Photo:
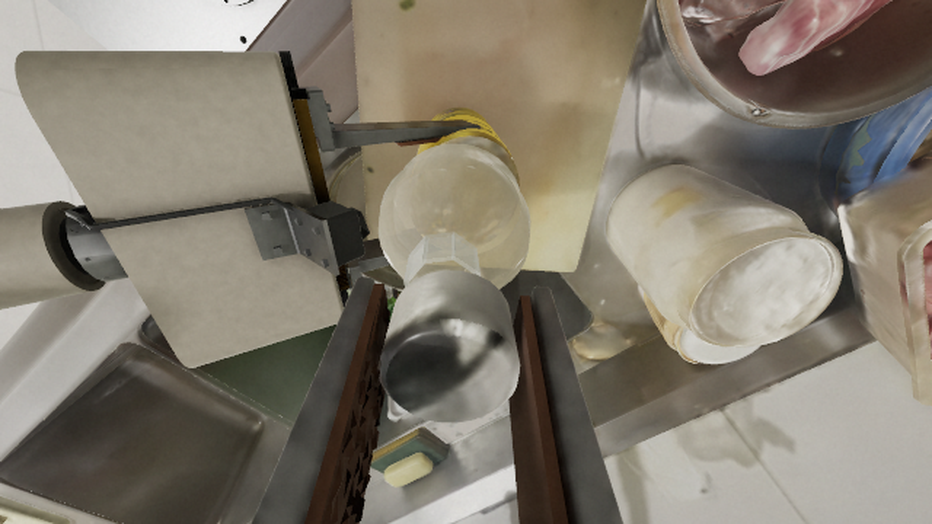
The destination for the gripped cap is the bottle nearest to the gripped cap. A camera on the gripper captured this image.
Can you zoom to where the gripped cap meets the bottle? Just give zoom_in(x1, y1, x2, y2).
zoom_in(370, 190, 590, 410)
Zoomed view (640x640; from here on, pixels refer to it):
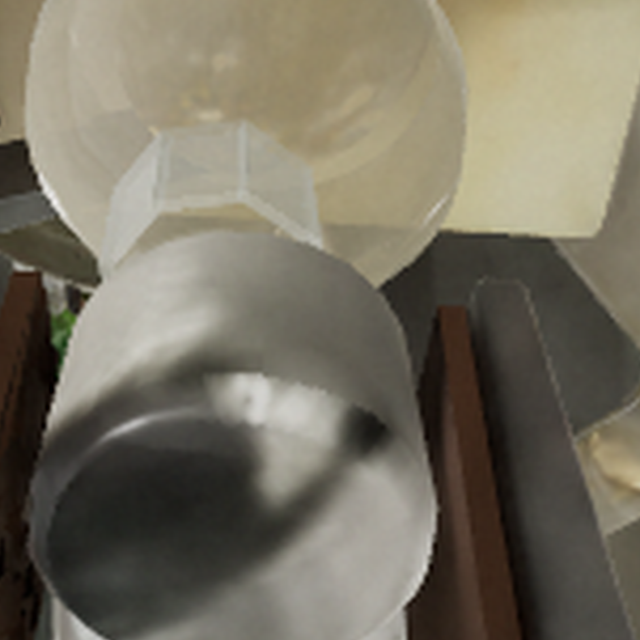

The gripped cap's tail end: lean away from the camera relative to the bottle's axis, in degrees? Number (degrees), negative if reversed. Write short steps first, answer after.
If it were straight, the gripped cap would be seen about 40° from end-on
It's seen about 39° from end-on
Its tail end leans 40 - 39 = 1° closer to the camera, so its leading end points farther from the camera
So: -1

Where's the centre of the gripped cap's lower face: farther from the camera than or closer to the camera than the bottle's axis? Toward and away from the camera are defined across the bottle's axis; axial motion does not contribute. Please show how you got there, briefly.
Leading end at [238, 377], bottle at [214, 290]
Gap along the axis ≈ 18.0 mm
Pushed straight on, it lands at [239, 264]
Its miss has a component of 27.2 px closer to the camera
Scale that way ≈ 8.01 px/mm
Offset = 27.2 / 8.01 = 3.4 mm
So: closer

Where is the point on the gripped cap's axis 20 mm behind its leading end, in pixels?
[231, 558]

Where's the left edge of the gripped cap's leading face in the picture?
[66, 372]

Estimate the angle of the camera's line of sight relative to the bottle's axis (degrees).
35 degrees

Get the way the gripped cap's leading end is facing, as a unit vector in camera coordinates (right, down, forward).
[-0.01, -0.50, 0.87]

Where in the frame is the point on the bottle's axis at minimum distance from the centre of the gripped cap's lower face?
[209, 406]

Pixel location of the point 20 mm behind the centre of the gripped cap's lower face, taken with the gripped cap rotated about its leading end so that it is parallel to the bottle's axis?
[237, 560]

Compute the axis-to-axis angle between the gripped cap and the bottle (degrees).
1 degree
